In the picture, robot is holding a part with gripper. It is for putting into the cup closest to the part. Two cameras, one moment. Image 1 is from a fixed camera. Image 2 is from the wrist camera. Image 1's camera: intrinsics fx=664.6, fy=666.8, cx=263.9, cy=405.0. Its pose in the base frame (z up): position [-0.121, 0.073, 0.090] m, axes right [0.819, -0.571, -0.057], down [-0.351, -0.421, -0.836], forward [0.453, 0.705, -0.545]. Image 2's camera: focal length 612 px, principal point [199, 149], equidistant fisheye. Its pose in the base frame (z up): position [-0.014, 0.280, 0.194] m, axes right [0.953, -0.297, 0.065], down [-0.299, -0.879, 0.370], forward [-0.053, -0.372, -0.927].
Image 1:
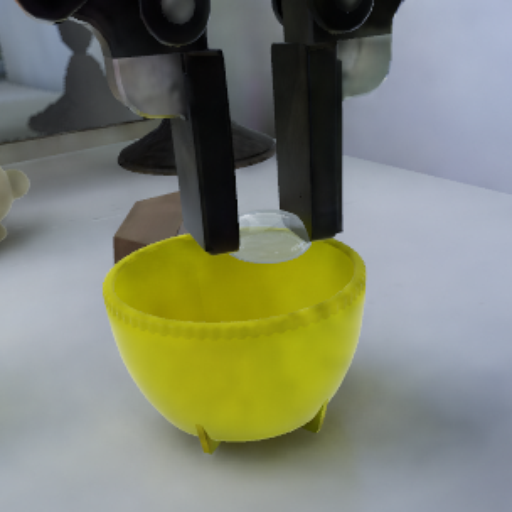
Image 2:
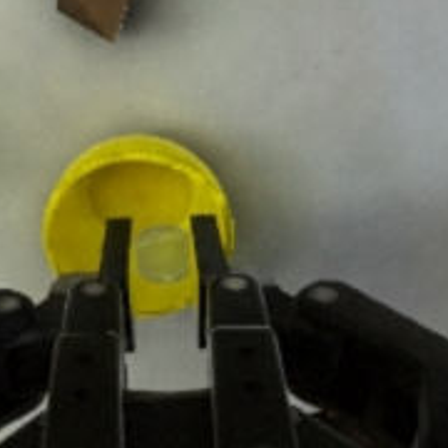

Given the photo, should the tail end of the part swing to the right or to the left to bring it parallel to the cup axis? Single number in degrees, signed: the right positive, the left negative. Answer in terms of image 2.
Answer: -1

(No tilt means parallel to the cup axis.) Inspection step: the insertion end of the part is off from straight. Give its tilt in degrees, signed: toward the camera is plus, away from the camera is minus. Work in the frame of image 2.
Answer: 5°

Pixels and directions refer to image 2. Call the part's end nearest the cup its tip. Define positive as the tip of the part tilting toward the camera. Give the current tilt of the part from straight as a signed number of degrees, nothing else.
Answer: 5

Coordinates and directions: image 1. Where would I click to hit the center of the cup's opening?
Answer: [233, 268]

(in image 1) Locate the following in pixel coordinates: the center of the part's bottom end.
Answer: [267, 248]

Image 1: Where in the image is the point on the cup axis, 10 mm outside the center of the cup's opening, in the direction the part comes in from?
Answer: [230, 223]

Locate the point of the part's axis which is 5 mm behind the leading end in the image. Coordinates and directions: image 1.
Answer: [266, 226]

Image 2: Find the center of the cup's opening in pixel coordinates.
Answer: [137, 242]

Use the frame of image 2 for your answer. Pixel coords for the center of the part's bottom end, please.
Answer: [163, 249]

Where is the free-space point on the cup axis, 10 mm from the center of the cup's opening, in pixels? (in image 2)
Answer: [137, 260]

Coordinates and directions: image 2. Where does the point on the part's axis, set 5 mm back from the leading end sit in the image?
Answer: [164, 259]

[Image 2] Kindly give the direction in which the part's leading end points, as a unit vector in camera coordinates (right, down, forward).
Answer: [-0.07, -0.44, 0.89]

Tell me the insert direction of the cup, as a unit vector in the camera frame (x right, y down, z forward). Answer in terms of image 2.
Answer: [-0.06, -0.37, 0.93]

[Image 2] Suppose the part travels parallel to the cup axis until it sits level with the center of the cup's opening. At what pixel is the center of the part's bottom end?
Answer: [163, 243]

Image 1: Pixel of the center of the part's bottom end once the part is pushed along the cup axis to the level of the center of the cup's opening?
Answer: [268, 263]
